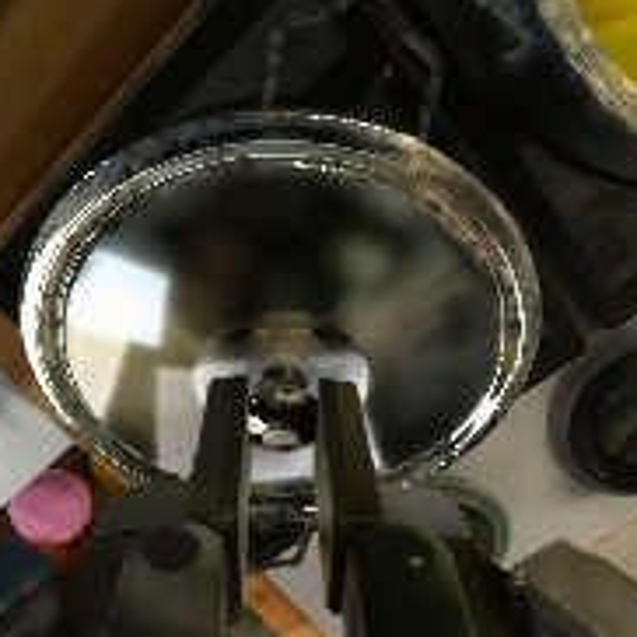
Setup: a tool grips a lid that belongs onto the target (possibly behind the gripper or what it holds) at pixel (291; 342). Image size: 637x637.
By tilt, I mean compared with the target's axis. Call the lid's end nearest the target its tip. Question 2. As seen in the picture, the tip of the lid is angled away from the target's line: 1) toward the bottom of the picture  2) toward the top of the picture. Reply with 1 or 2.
2

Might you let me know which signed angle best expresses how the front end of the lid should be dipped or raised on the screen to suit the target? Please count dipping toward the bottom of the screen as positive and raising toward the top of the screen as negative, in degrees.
+26°

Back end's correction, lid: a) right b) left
b
